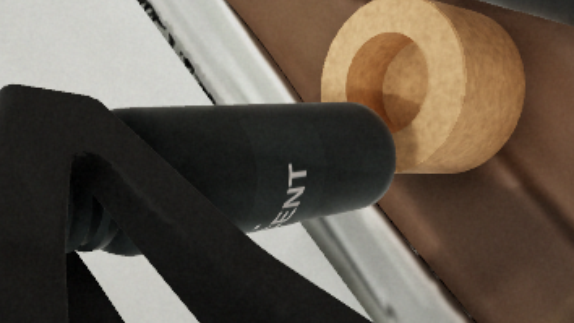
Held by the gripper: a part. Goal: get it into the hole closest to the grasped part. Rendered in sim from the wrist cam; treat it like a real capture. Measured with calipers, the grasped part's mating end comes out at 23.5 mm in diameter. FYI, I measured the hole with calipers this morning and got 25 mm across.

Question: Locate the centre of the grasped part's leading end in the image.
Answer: (353, 155)
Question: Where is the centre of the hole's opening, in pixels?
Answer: (384, 83)
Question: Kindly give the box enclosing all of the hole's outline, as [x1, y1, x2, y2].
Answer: [346, 31, 428, 134]
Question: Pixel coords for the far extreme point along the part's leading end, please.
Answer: (311, 149)
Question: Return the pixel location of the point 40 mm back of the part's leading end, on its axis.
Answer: (220, 170)
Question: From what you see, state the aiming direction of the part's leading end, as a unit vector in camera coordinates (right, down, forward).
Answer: [0.73, -0.05, 0.68]
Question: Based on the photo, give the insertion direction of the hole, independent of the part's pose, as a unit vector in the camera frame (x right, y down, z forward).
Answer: [0.80, 0.04, 0.60]
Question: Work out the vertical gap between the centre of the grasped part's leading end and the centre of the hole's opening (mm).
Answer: 17.5 mm
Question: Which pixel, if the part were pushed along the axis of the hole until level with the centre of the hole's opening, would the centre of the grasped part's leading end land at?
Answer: (403, 156)
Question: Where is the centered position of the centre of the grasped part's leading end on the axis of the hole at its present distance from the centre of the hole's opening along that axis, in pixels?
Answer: (334, 76)
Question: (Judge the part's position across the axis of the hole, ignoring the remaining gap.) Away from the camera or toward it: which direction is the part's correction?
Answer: Away from the camera.
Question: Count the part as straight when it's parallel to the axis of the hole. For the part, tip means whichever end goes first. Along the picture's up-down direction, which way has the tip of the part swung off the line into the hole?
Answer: Upward
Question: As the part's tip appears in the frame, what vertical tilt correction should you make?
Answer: Tip tilted down
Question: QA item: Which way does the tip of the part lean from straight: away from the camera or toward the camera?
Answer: The tip leans 6.2° away from the camera.
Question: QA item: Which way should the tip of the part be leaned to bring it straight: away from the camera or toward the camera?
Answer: The tip should be leaned 6.2° toward the camera.
